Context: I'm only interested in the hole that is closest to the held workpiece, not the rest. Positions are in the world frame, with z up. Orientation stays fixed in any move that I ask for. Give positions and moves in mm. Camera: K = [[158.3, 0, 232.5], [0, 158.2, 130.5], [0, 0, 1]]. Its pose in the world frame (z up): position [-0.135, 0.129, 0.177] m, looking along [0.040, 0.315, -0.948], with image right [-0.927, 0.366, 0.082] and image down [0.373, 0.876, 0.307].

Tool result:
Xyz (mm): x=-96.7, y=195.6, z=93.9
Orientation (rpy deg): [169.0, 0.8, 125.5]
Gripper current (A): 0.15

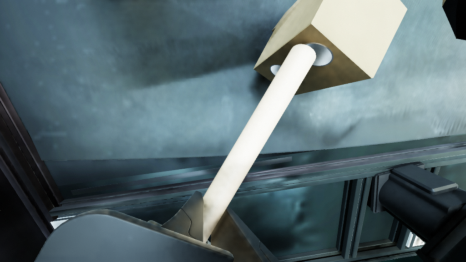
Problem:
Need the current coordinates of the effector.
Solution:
x=-96.7, y=195.6, z=93.9

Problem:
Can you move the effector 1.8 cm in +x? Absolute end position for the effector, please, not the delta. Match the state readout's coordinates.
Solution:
x=-78.7, y=195.6, z=93.9

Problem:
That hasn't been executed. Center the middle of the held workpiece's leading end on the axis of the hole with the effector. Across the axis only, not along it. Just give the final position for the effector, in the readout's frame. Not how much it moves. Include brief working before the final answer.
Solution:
Now at x=-96.7, y=195.6, z=93.9
Move by x=-4.1, y=5.2, z=0.3
x: -96.7 - 4.1 = -100.8
y: 195.6 + 5.2 = 200.8
z: 93.9 + 0.3 = 94.2
Answer: x=-100.8, y=200.8, z=94.2
